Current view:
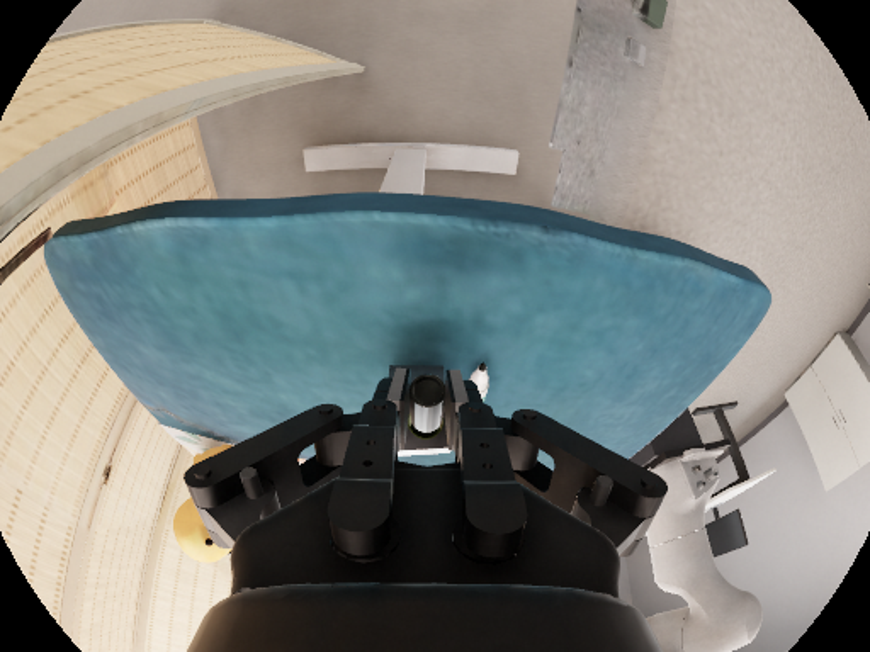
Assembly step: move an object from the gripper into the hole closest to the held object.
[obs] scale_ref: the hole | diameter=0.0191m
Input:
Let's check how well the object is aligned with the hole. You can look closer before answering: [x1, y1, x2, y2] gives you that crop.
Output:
[330, 330, 500, 500]
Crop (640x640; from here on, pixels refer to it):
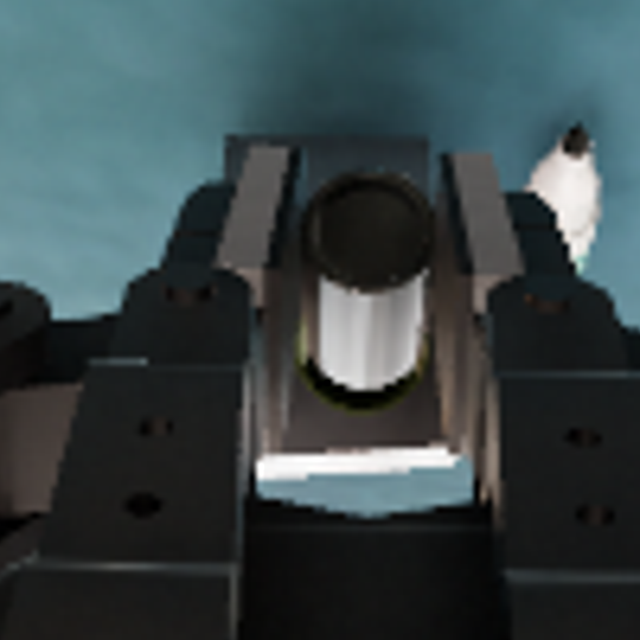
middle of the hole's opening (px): (362, 347)
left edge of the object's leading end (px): (304, 330)
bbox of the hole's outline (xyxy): [298, 285, 425, 409]
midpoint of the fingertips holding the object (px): (368, 243)
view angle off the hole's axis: 10°
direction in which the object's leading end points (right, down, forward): [-0.04, 0.55, 0.83]
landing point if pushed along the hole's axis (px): (363, 341)
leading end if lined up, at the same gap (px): (363, 337)
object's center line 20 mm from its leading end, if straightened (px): (367, 303)

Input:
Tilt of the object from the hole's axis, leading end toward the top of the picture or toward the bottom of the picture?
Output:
down

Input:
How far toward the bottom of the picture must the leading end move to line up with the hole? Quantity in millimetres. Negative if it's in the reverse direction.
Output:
0.9

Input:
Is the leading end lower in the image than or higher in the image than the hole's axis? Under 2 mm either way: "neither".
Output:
neither
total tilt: 7°
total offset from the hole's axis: 0.9 mm
